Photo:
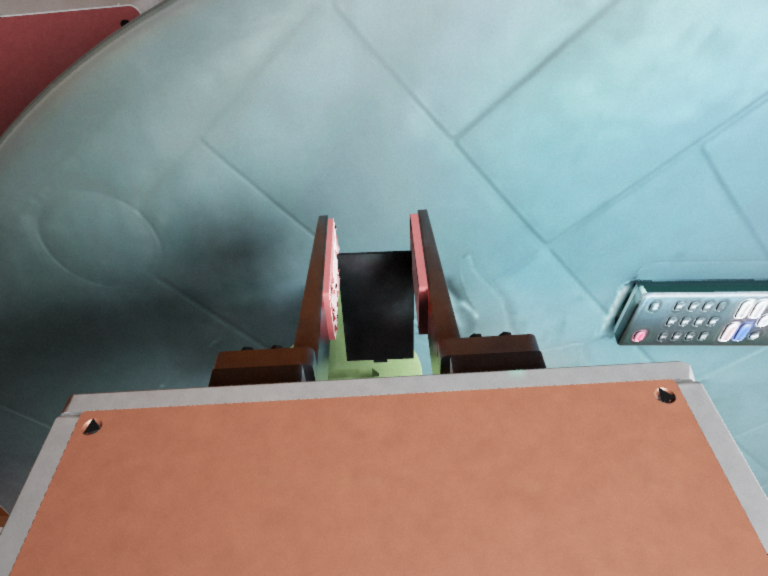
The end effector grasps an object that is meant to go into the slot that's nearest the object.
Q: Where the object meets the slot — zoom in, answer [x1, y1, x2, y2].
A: [220, 200, 540, 520]
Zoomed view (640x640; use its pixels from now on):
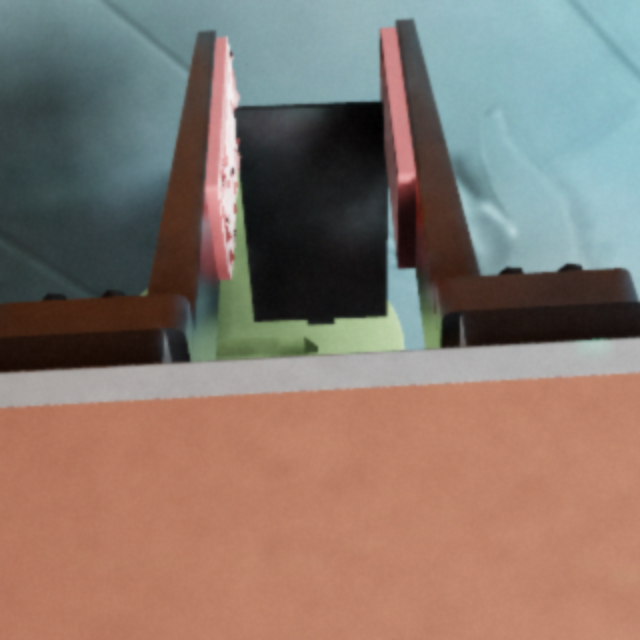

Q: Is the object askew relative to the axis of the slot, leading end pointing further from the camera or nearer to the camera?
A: nearer

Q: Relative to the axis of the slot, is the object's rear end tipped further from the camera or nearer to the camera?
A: further

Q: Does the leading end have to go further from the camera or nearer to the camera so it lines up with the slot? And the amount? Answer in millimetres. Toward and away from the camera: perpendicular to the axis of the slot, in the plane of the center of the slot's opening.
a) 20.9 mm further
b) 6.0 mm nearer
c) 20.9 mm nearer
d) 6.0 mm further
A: a

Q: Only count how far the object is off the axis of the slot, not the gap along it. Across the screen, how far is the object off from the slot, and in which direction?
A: 15.3 mm to the right

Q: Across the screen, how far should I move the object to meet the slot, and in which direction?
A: 15.3 mm to the left

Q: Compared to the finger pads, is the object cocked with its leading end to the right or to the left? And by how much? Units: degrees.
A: 1° left

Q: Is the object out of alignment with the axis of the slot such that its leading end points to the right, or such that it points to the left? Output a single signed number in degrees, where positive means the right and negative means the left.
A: 0
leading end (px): [321, 322]
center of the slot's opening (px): [256, 346]
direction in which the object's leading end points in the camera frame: [0.03, 0.79, 0.61]

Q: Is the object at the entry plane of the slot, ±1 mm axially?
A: no
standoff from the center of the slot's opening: 29.7 mm
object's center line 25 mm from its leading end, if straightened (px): [317, 238]
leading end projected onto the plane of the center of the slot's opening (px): [325, 408]
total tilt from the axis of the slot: 3°
